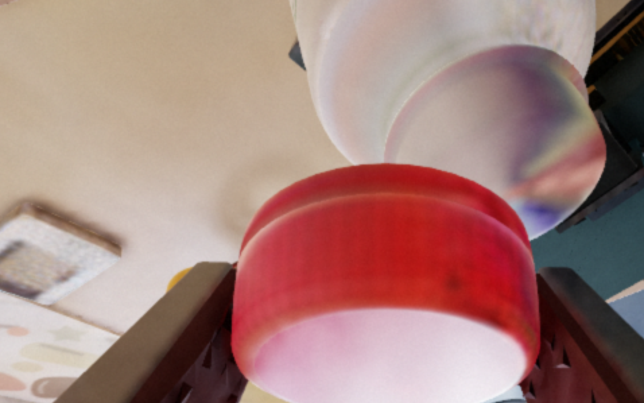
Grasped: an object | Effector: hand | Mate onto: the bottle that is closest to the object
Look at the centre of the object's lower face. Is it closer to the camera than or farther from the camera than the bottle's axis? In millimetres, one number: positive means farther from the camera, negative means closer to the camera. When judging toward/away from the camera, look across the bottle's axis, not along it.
-13.5

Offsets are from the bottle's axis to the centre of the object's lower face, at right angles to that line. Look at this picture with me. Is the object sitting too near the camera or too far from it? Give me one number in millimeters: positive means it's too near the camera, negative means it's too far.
+13.5 mm

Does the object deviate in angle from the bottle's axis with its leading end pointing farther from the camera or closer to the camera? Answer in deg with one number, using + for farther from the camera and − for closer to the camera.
4

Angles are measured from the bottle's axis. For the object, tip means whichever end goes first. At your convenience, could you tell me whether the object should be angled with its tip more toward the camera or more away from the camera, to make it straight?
Toward

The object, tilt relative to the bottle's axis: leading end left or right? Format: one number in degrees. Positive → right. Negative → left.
11

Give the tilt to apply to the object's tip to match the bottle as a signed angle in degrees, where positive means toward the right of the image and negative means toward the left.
-11°

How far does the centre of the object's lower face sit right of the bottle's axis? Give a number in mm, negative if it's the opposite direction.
-22.0

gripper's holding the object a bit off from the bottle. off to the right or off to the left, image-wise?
to the left
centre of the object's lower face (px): (386, 266)
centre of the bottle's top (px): (506, 194)
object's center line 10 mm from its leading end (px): (386, 326)
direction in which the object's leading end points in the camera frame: [-0.01, -0.85, 0.52]
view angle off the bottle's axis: 53 degrees
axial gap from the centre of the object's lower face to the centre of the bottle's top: 14.7 mm
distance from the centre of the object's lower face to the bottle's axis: 25.8 mm
